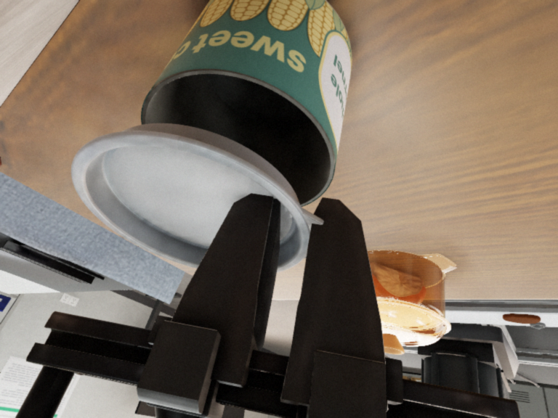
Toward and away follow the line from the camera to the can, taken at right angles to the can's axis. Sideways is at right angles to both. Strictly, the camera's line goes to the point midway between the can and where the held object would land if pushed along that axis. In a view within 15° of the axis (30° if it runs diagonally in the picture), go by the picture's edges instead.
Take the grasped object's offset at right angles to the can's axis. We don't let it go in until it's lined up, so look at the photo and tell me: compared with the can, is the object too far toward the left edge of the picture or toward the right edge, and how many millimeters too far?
Toward the left edge, 4.7 mm
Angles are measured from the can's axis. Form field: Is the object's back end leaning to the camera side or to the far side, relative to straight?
The back end leans 3° to the camera side.
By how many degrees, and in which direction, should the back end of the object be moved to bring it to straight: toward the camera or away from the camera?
3°, away from the camera
